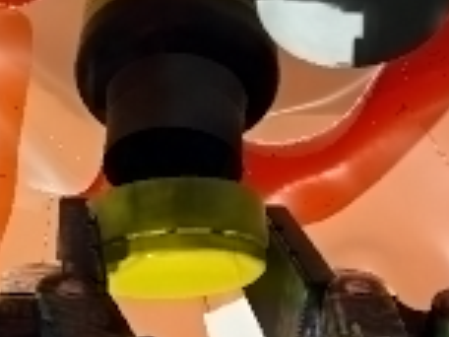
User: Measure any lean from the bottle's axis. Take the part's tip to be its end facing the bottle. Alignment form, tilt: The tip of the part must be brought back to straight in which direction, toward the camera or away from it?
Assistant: The tip must be brought back 13° away from the camera.

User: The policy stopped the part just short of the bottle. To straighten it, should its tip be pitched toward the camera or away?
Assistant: Its tip should be pitched away from the camera.

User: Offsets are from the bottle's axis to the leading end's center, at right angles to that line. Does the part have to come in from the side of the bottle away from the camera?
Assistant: Yes

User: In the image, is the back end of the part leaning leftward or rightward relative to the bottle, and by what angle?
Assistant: Rightward, 6°

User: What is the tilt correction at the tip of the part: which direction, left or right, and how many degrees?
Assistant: Right, 6°
